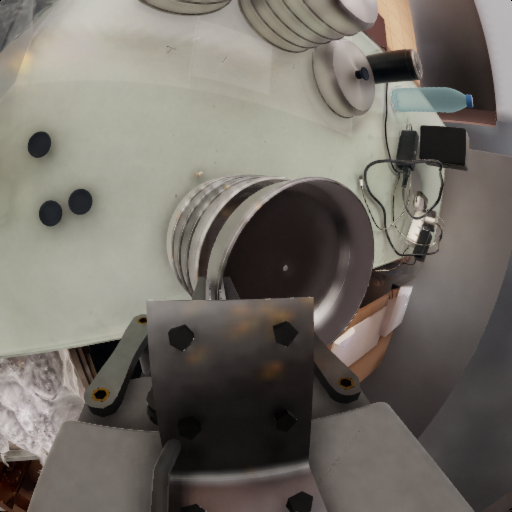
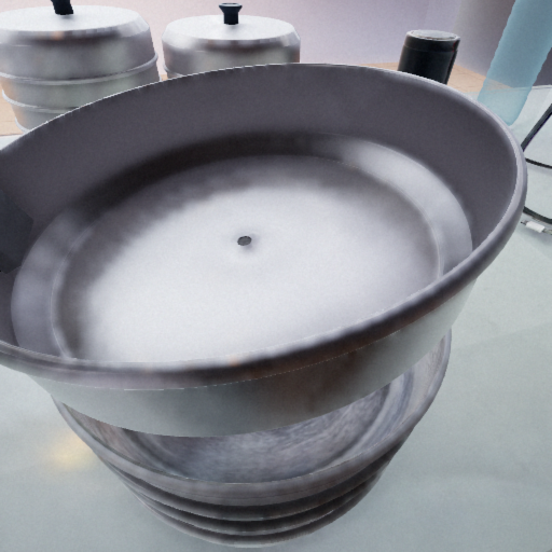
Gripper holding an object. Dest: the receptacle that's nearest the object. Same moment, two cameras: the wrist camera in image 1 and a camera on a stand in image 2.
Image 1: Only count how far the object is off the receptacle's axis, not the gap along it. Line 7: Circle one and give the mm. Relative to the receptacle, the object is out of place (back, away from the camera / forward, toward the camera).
Forward, toward the camera, 2.0 mm

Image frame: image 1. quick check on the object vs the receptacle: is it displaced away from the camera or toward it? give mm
toward the camera, 2.0 mm

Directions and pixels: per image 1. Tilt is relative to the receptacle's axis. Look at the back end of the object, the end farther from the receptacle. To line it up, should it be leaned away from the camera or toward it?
Away

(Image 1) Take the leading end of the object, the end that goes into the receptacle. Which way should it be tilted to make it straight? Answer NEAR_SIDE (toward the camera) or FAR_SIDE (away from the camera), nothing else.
NEAR_SIDE
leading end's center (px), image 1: (284, 267)
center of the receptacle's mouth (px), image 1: (273, 261)
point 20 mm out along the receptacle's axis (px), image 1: (287, 267)
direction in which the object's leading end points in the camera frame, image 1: [-0.49, -0.26, 0.84]
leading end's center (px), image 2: (245, 244)
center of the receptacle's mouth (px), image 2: (251, 278)
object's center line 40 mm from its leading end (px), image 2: (223, 139)
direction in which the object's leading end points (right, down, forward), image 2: [0.10, 0.71, 0.69]
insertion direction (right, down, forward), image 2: [-0.02, 0.72, 0.69]
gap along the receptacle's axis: 0.0184 m
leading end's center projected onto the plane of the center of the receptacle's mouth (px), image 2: (246, 279)
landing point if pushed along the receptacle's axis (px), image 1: (271, 261)
